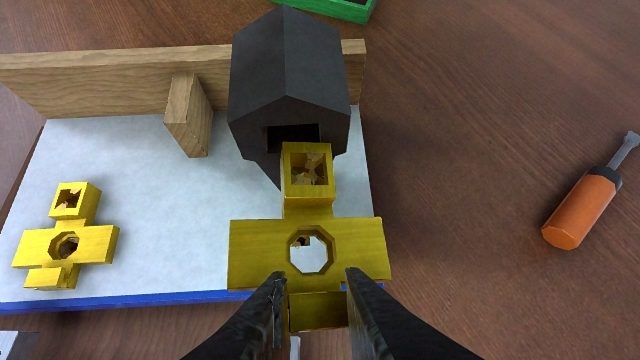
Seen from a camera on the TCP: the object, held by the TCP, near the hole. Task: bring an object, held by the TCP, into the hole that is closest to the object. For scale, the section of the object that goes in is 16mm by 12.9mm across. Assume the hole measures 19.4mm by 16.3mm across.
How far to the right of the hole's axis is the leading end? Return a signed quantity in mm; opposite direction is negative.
+3.9
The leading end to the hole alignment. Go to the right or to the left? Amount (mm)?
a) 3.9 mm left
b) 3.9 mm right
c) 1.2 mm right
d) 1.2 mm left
a
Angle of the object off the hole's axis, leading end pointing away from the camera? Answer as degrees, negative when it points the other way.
0
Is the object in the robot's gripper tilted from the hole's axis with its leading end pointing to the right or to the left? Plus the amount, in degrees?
1° left
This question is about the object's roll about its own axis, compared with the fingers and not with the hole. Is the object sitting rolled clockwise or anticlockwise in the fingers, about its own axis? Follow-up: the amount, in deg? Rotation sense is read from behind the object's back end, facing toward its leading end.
11° clockwise
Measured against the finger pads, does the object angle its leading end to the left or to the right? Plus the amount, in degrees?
1° left
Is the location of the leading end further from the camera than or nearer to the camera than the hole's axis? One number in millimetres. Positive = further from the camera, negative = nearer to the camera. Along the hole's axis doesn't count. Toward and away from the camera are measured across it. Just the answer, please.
+3.3
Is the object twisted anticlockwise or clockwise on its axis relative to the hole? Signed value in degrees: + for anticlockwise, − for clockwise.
-10
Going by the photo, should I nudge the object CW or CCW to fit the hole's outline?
Nudge it 10° CCW.
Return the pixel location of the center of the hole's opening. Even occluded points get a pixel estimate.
(292, 139)
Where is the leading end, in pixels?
(304, 152)
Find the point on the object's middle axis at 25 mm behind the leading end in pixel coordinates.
(309, 220)
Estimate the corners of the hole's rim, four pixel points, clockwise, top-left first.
(259, 126), (320, 123), (320, 150), (267, 153)
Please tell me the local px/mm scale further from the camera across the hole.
1.7
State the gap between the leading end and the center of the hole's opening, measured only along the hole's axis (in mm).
3.3
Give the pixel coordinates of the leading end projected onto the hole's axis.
(292, 147)
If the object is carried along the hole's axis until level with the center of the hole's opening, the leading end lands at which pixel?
(303, 144)
